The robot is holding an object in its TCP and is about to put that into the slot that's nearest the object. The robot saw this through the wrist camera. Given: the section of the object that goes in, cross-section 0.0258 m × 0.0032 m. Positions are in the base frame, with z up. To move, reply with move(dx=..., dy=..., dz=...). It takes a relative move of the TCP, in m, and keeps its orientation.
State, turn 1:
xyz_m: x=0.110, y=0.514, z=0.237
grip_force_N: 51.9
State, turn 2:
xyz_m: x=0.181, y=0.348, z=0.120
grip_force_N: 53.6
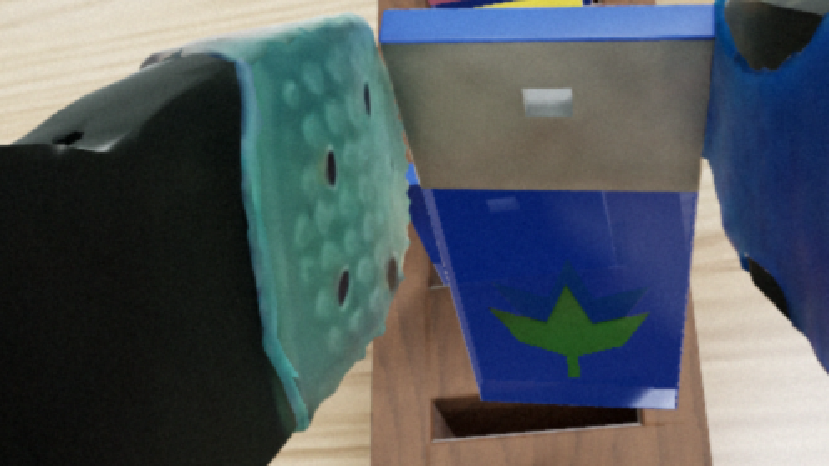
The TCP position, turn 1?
x=0.110, y=0.514, z=0.237
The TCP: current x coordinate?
0.181
